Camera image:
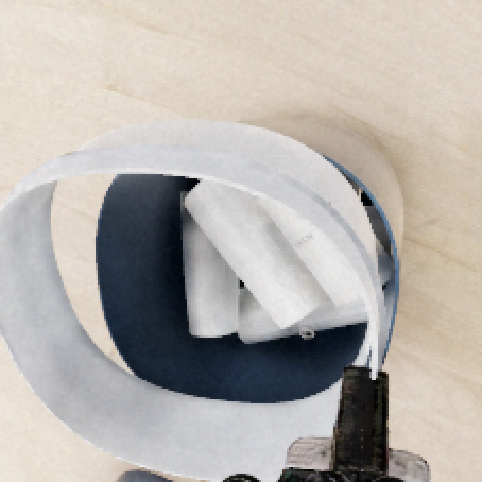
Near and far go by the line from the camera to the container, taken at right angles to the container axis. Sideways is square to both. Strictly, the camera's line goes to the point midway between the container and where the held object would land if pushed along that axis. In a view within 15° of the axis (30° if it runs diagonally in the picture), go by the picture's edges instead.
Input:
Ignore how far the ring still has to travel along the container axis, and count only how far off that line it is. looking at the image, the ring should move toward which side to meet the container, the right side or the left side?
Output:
the right side
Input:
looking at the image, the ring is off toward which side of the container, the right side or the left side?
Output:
the left side
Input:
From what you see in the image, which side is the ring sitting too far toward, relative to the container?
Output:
The left
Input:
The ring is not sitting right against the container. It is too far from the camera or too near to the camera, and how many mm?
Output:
Too near to the camera, by 7 mm.
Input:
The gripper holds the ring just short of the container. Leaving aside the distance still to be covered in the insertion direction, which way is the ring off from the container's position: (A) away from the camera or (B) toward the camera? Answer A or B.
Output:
B
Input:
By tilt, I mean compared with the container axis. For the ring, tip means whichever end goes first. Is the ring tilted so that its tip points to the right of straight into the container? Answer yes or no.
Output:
no
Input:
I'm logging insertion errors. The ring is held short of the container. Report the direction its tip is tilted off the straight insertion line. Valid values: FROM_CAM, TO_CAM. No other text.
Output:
TO_CAM
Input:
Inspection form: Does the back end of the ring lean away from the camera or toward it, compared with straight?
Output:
The back end leans 7° away from the camera.
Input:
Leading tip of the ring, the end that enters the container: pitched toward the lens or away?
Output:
Toward the lens
